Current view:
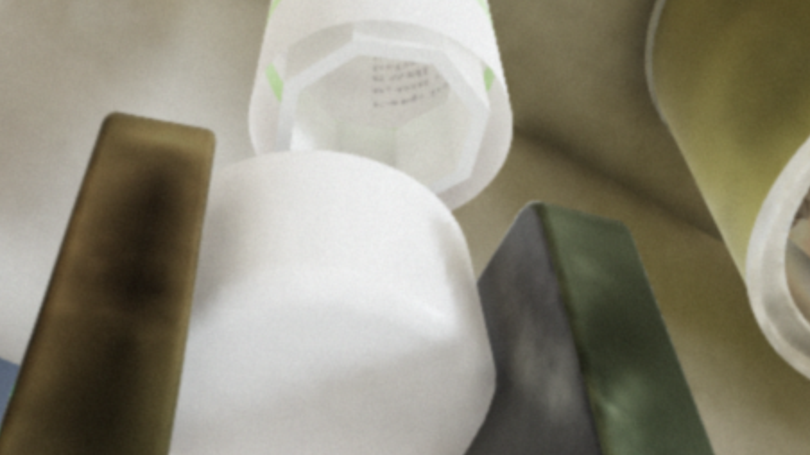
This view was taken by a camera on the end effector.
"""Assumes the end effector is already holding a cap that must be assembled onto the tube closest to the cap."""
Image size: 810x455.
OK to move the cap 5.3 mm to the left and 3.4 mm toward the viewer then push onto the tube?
No. That move goes the wrong way. Swing the cap's tail end 3° to the left and 4° away from the viewer, pivoting on its leading end. Move the cap 5.3 mm to the right and 3.4 mm toward the viewer. Then guide it straight on.
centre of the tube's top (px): [379, 131]
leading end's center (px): [314, 272]
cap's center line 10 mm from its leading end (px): [315, 370]
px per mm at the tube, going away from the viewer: 8.9
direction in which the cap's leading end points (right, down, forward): [0.01, -0.55, 0.84]
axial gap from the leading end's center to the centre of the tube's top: 14.3 mm
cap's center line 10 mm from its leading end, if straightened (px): [308, 376]
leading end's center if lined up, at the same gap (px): [382, 243]
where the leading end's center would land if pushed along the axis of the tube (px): [320, 160]
